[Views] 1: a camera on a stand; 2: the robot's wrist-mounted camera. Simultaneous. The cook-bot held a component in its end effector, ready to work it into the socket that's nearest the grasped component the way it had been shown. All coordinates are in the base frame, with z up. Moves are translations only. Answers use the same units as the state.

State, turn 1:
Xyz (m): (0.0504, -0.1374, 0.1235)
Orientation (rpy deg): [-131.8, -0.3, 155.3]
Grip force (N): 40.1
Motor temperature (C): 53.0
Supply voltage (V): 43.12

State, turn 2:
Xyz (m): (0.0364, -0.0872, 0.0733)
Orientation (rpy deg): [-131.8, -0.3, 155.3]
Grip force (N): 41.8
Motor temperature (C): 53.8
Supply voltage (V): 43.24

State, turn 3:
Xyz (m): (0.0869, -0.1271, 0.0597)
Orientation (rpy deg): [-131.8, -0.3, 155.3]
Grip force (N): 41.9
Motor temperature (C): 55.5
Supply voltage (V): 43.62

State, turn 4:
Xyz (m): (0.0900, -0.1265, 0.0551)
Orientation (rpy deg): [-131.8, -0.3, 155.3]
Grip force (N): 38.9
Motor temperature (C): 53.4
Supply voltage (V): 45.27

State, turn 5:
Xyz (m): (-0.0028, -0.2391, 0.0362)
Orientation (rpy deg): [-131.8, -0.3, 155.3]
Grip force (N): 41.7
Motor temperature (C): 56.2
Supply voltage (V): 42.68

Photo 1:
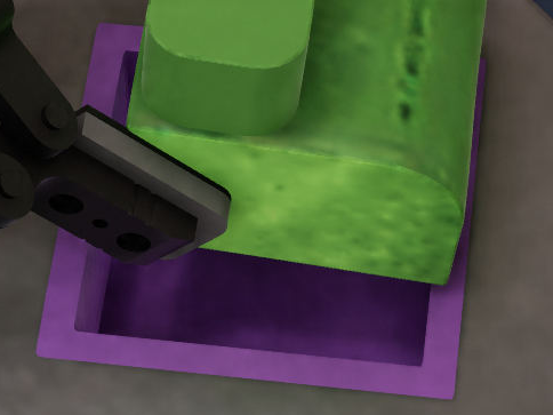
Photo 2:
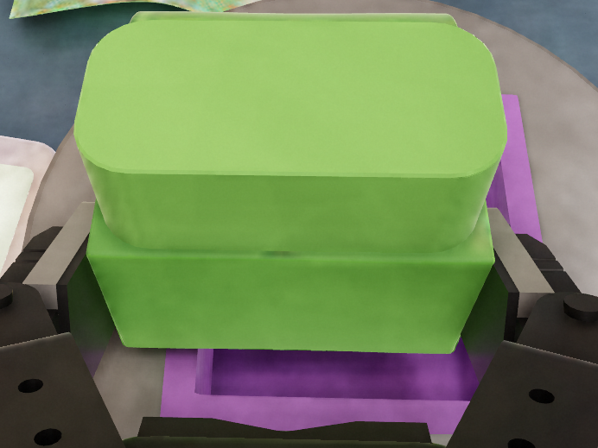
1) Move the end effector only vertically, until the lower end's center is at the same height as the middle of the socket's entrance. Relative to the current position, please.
(0.0000, 0.0000, -0.0050)
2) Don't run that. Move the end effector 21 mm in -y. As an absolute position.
(-0.0028, -0.2601, 0.0362)
